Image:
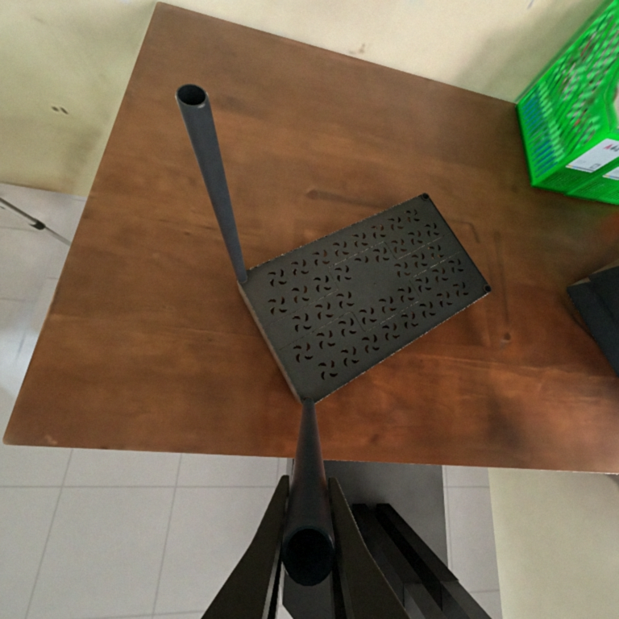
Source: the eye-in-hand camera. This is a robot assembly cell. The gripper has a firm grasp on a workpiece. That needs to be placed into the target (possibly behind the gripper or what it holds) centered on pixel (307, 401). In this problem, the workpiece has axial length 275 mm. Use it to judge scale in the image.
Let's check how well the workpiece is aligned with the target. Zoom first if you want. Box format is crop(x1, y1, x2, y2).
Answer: crop(270, 340, 370, 440)
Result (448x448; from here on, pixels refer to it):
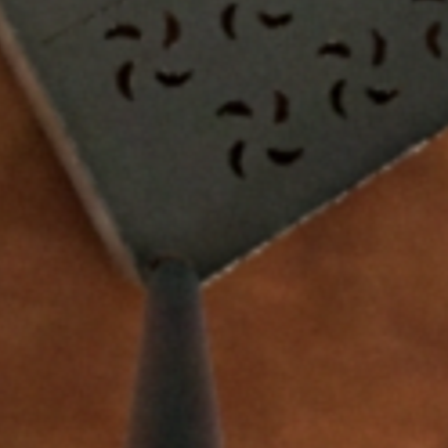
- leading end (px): [173, 280]
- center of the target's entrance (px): [168, 276]
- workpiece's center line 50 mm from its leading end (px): [173, 310]
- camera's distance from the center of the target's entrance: 36.6 cm
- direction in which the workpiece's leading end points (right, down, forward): [0.00, 0.21, 0.98]
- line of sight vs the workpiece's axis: 8.6 deg

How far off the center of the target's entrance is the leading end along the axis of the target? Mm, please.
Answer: Can't tell exactly when looking along the axis: roughly 0 to 11 mm. A side view would settle it.
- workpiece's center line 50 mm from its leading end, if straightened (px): [204, 305]
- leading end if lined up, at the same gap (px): [170, 278]
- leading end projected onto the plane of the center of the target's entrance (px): [171, 278]

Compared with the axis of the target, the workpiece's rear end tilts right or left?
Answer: left

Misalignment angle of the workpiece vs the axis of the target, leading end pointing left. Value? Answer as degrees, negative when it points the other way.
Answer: -9.5

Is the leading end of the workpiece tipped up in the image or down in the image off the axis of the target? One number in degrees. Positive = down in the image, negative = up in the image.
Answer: -1.4

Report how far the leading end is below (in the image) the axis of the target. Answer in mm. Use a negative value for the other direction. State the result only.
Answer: 1

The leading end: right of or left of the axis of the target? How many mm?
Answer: right, 1 mm

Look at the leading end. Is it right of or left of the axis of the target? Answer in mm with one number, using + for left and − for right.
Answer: -1
